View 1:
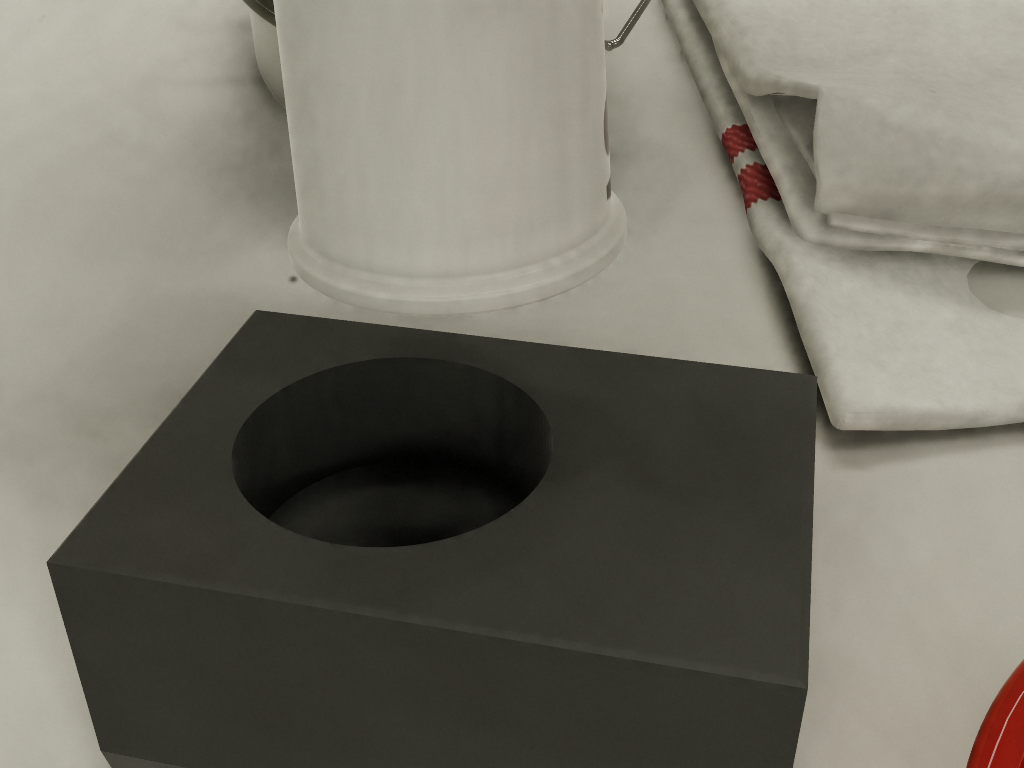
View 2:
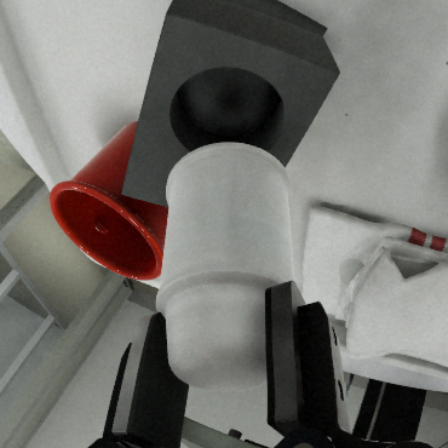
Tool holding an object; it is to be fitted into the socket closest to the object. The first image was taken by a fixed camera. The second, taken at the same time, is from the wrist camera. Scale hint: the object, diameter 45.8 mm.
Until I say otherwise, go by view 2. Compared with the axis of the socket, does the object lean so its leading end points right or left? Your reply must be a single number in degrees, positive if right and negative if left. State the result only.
-2
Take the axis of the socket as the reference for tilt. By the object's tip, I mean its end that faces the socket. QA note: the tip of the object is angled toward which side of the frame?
Left
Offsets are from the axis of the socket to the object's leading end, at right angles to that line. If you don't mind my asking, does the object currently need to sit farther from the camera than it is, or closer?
closer
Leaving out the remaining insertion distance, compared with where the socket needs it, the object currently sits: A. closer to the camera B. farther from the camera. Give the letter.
B
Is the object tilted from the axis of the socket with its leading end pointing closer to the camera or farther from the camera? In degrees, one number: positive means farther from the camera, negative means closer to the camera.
3
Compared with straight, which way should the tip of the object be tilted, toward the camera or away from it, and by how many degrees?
Toward the camera, 3°
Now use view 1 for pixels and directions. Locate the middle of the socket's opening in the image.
(393, 441)
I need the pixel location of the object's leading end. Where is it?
(458, 237)
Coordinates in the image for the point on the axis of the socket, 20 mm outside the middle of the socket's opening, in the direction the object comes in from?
(385, 326)
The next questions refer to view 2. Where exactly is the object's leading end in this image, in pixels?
(229, 193)
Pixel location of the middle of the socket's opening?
(227, 119)
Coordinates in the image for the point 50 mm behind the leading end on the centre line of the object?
(226, 313)
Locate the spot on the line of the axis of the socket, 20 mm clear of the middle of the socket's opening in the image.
(225, 149)
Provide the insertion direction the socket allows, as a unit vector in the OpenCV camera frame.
[0.11, -0.71, 0.69]
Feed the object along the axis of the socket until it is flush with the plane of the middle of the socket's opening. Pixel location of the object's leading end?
(231, 140)
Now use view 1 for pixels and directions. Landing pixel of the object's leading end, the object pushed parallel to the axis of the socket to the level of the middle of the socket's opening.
(464, 429)
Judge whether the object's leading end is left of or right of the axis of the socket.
Right
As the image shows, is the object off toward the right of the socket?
Yes
